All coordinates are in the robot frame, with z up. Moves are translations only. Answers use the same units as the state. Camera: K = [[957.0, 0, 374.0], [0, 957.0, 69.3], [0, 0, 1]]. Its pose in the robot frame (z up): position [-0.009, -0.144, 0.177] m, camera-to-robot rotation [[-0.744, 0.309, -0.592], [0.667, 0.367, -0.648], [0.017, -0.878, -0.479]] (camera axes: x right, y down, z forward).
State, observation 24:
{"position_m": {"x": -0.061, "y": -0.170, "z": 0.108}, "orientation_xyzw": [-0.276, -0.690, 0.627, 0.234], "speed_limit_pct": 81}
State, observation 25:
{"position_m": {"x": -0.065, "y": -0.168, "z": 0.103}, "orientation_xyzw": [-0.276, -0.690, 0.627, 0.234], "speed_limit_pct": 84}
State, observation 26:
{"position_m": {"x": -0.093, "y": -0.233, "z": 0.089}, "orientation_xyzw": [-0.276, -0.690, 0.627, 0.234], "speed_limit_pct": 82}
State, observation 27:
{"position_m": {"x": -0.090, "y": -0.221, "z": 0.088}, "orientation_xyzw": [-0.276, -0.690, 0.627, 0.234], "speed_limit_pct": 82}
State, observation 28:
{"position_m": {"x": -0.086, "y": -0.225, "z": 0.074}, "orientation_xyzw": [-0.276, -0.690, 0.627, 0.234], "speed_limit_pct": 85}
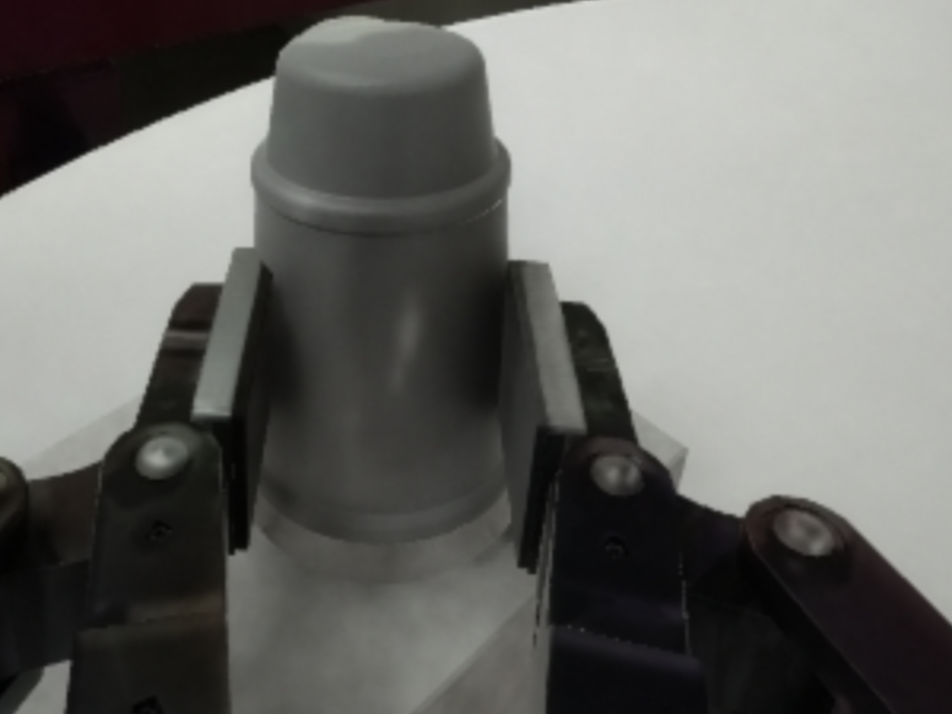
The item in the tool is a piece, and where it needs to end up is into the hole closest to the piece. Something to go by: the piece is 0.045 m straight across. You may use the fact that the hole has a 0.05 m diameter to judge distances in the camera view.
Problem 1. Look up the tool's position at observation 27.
{"x": -0.090, "y": -0.221, "z": 0.088}
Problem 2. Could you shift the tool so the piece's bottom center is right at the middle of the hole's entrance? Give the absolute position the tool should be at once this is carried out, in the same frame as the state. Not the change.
{"x": -0.089, "y": -0.228, "z": 0.068}
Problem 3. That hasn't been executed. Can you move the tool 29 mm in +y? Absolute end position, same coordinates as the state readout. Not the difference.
{"x": -0.086, "y": -0.196, "z": 0.074}
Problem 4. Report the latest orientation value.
[-0.276, -0.690, 0.627, 0.234]
